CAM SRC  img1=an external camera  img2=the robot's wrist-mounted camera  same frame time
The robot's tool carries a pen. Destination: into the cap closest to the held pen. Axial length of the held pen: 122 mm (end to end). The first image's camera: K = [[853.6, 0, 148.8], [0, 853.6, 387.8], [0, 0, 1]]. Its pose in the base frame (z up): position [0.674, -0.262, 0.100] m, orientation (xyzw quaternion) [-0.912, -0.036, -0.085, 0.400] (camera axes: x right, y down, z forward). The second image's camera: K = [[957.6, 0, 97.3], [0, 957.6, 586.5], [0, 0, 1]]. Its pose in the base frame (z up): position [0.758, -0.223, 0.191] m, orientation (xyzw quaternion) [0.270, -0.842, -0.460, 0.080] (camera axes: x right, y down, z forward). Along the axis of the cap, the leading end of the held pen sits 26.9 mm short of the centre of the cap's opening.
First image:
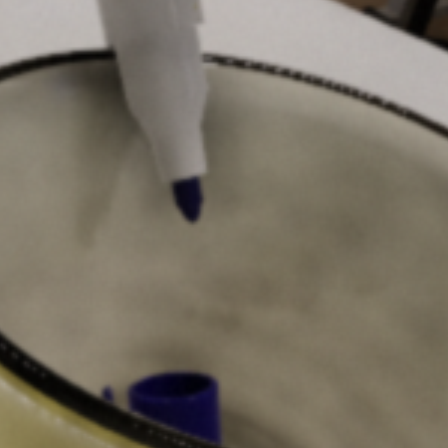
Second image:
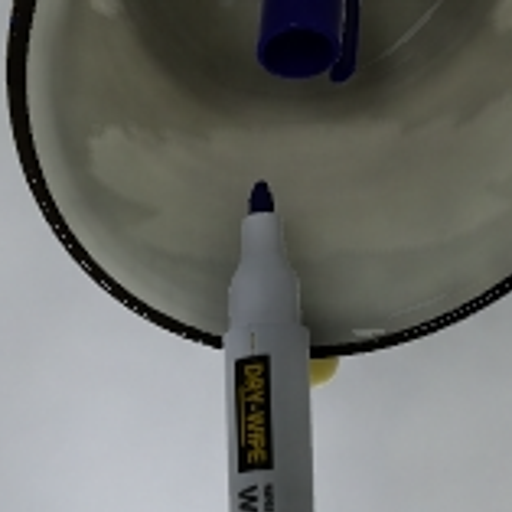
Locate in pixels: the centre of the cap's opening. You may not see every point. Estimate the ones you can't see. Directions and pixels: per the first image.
(172, 385)

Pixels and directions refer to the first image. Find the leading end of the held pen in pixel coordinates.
(193, 222)

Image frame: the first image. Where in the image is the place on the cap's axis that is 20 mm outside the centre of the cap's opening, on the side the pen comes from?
(162, 269)

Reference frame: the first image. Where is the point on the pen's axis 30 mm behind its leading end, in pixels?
(153, 25)

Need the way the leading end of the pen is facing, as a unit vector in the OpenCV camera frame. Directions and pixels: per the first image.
[0.22, 0.92, 0.33]

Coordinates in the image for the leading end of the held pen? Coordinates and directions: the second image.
(260, 180)

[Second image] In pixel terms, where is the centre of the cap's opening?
(298, 53)

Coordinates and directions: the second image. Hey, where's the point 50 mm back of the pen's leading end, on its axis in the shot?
(269, 453)

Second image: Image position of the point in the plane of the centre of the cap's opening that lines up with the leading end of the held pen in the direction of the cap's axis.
(273, 41)

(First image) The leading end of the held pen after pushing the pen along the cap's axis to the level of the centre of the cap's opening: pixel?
(205, 381)

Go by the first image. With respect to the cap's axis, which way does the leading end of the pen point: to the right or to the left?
Right

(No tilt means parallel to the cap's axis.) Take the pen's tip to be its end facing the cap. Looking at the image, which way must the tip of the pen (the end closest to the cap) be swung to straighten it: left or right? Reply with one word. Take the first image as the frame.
left

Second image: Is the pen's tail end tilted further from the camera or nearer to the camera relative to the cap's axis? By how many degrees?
Further, 3°

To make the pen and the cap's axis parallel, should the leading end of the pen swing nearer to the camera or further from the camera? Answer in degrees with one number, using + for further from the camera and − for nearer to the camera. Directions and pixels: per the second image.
3
